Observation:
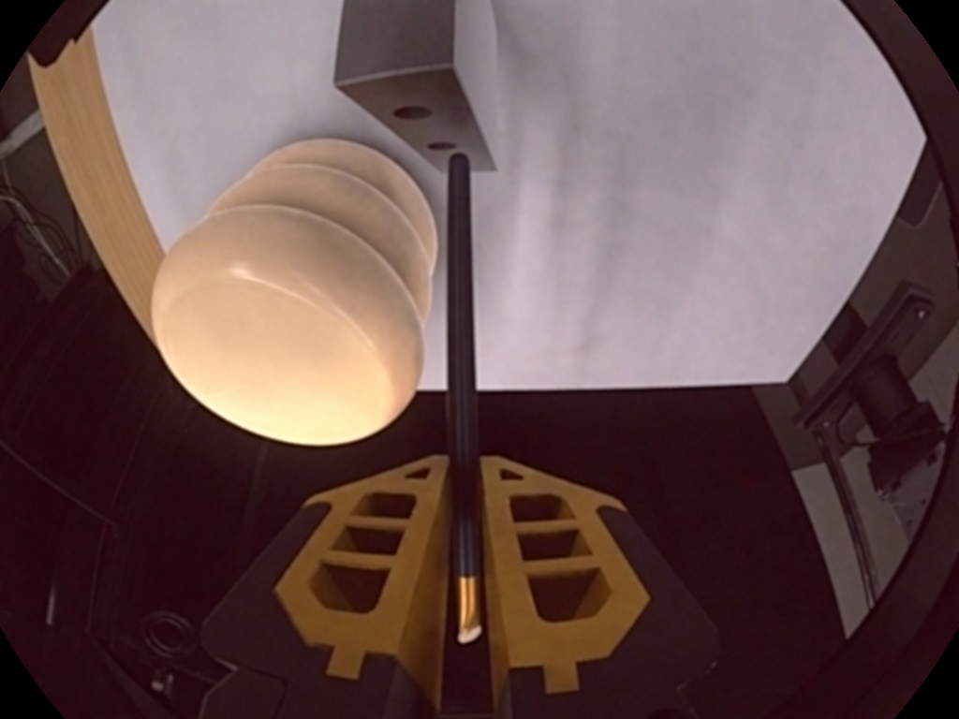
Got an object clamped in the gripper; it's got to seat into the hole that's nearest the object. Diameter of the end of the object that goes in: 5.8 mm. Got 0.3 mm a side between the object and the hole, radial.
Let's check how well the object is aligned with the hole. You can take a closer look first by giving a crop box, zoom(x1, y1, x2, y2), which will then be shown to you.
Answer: zoom(350, 100, 550, 300)
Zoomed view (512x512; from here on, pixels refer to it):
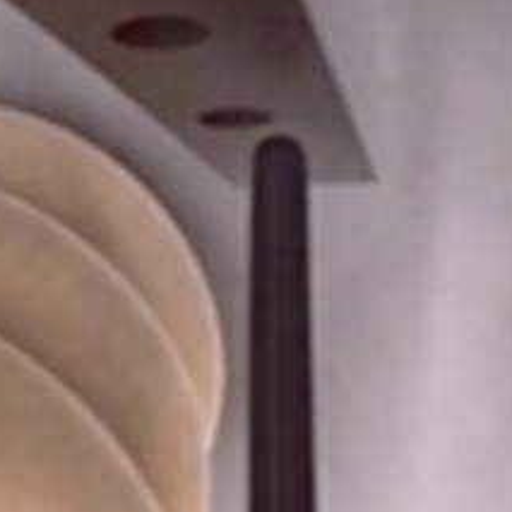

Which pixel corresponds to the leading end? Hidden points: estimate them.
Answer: [279, 135]

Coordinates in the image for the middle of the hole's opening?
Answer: [235, 118]

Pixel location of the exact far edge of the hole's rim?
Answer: [235, 128]

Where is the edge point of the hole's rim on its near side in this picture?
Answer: [234, 107]

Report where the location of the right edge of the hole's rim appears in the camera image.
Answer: [273, 118]

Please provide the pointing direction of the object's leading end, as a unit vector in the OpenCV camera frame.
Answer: [0.00, -0.95, -0.32]

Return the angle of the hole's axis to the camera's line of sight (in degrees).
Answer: 74 degrees

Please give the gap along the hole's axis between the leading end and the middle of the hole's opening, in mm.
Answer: 3.4 mm

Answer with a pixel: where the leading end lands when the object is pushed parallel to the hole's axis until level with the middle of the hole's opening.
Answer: [279, 95]

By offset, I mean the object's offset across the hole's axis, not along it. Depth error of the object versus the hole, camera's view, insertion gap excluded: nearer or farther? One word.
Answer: nearer

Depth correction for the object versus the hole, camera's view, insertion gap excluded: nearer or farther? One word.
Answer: farther

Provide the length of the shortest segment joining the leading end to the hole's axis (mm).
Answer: 7.4 mm

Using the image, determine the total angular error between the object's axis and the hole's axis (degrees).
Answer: 3 degrees
